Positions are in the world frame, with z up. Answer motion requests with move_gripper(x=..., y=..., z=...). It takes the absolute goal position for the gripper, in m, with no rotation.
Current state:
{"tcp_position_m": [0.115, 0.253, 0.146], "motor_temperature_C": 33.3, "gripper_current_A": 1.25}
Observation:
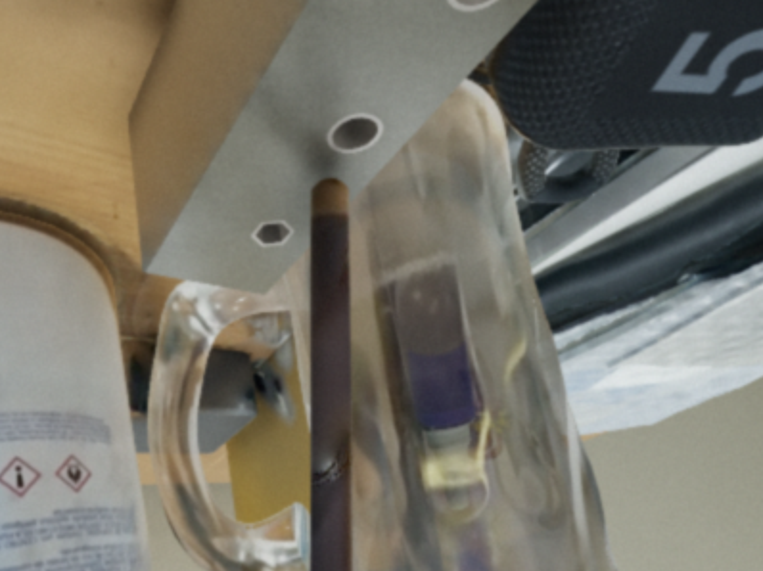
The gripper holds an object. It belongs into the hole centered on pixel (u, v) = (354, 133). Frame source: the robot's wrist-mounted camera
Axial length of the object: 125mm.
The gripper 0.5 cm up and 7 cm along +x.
move_gripper(x=0.185, y=0.253, z=0.151)
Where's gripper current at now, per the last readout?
1.25 A
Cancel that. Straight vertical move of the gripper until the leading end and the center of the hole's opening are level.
move_gripper(x=0.115, y=0.253, z=0.143)
